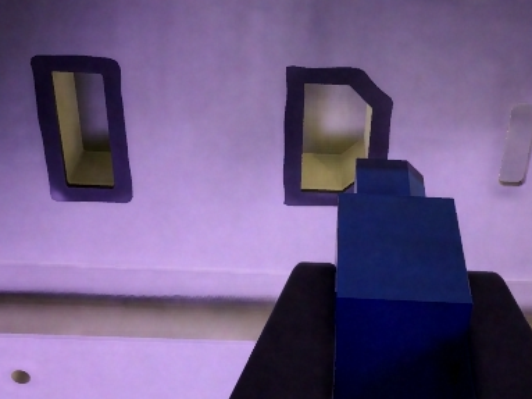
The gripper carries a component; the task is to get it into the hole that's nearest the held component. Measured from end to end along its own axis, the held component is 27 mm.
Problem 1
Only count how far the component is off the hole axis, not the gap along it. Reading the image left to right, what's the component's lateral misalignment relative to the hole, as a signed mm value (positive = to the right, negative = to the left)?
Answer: +5.9 mm
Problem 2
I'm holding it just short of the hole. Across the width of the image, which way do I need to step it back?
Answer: To the left.
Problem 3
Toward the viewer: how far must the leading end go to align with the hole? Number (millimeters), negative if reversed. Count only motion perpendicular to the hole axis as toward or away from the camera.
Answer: -3.7
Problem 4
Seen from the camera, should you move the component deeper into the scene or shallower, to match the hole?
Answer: Deeper
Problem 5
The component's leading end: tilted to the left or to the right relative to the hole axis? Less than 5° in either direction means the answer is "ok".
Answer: ok
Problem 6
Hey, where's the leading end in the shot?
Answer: (384, 216)
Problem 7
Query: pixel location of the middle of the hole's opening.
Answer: (336, 141)
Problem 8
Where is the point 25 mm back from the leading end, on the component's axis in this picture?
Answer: (393, 370)
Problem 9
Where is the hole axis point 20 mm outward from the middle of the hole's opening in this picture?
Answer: (337, 218)
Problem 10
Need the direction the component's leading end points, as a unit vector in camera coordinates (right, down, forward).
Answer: [0.01, -0.57, 0.82]
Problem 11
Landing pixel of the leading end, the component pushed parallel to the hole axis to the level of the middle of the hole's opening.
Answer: (374, 116)
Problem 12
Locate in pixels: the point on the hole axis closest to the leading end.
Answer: (338, 244)
